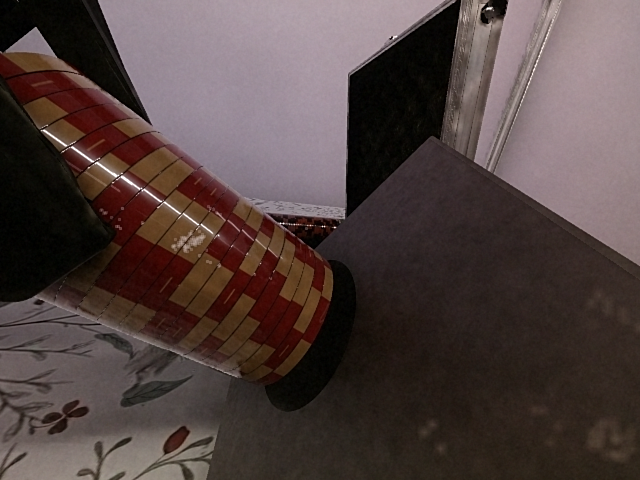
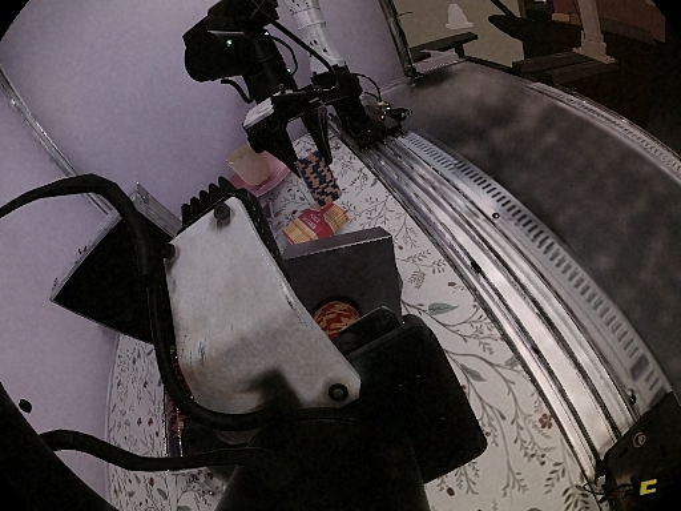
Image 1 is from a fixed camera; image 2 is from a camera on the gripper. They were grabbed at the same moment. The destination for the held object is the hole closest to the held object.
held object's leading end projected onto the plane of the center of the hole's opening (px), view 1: (305, 321)
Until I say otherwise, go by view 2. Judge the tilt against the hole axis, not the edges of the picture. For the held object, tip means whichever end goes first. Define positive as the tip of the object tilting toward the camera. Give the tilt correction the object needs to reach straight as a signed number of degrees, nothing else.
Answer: 5
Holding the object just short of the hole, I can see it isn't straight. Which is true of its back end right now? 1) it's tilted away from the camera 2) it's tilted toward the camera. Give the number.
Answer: 2
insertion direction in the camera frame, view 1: [0.77, 0.50, 0.40]
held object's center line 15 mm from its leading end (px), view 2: (337, 332)
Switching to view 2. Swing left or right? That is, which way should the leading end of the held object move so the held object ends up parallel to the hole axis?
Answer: left
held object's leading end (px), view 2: (336, 323)
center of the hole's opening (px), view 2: (336, 319)
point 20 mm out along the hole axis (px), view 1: (246, 298)
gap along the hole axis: 7.4 mm
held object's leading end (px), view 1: (285, 312)
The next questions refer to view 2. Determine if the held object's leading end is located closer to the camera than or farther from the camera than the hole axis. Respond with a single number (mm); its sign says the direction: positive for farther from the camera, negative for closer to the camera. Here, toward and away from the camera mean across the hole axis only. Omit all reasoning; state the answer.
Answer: -0.7
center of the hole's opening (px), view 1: (303, 324)
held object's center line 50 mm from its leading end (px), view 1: (105, 207)
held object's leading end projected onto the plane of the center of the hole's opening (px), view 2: (335, 319)
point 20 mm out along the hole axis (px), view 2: (339, 332)
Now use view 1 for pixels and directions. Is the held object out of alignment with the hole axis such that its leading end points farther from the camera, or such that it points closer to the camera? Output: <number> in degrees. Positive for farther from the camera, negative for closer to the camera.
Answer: 3
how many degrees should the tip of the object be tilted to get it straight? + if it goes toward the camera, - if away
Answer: +3°
